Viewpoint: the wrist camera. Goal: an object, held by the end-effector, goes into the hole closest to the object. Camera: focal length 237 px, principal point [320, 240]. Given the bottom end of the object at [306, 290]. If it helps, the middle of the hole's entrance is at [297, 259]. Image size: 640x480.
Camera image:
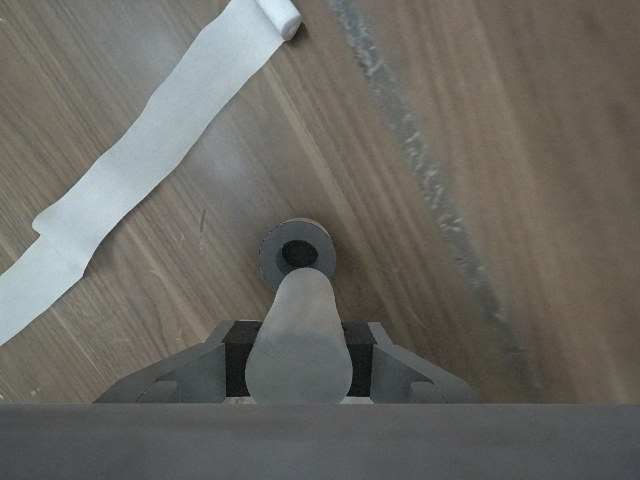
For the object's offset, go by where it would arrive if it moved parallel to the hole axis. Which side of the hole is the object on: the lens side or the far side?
the far side

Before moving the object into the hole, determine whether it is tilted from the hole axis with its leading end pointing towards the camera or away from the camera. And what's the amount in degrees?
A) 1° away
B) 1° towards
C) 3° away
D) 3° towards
C

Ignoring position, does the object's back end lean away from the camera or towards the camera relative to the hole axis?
towards
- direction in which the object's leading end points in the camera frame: [-0.03, -0.10, 0.99]
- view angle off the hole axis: 14°
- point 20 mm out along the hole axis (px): [295, 266]

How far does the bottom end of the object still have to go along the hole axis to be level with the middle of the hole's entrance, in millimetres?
Can't tell exactly when looking along the axis: about 24 to 43 mm. A side view would help.
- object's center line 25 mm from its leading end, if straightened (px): [304, 307]
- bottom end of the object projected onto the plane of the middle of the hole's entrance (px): [307, 274]
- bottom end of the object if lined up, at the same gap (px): [293, 272]
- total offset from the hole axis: 13.6 mm
